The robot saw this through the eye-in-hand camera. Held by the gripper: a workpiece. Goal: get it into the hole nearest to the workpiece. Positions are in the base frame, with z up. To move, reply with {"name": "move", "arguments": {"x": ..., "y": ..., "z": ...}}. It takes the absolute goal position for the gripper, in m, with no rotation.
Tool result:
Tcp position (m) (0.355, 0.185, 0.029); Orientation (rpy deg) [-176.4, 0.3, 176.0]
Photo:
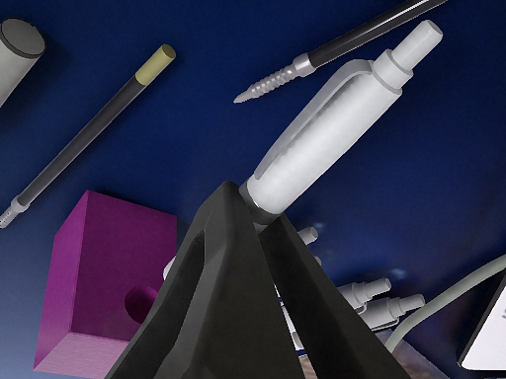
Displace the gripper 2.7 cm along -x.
{"name": "move", "arguments": {"x": 0.328, "y": 0.185, "z": 0.029}}
